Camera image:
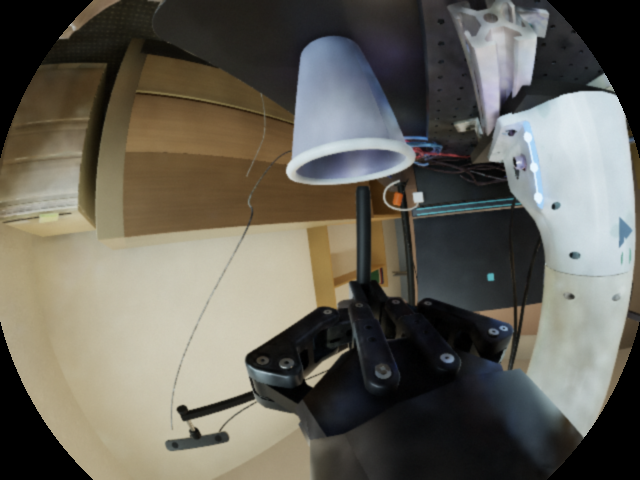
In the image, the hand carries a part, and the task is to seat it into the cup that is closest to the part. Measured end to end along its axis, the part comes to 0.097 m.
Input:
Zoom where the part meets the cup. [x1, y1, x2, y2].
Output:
[240, 70, 480, 310]
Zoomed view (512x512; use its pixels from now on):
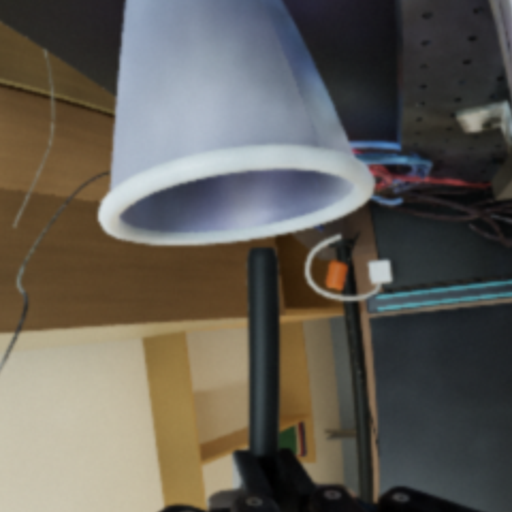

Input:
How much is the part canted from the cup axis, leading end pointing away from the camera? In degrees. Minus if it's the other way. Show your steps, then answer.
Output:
If it were straight, the part would be seen about 80° from end-on
It's seen about 82° from end-on
Its tail end leans 82 - 80 = 2° away from the camera, so its leading end points towards the camera
So: -2

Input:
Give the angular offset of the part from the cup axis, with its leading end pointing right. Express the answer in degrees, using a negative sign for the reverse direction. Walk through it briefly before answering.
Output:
Leading end at (261, 249)
50 mm back along its center line: (264, 396)
If it were straight, that would be at (280, 396)
The difference has a component of 15.8 px left
At about 2.94 px/mm, that's 15.8 / 2.94 = 5.4 mm
Its tail end leans asin(5.4 / 50) = 6° that way, so its leading end points right
So: 6

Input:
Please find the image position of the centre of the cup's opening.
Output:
(238, 214)

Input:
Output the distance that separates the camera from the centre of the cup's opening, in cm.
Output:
15.9 cm

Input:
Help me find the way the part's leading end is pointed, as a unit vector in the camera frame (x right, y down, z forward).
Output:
[-0.02, -1.00, -0.08]

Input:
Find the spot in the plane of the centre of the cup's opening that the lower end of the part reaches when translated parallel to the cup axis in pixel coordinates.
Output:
(257, 219)

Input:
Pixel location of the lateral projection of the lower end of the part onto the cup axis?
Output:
(243, 245)
